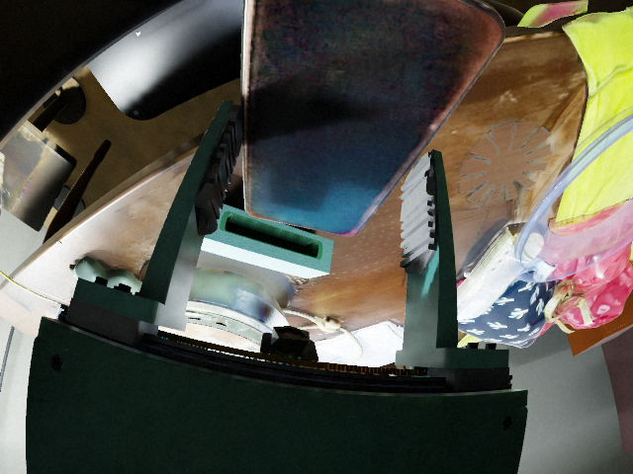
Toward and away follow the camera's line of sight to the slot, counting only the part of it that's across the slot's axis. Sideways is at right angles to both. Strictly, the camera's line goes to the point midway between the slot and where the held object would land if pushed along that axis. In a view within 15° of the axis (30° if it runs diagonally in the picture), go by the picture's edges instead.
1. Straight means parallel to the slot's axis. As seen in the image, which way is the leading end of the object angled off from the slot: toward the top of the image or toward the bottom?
bottom
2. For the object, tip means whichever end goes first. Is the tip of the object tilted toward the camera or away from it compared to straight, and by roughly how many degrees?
Away from the camera, 12°
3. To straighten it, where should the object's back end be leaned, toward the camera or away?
It should be leaned away from the camera.
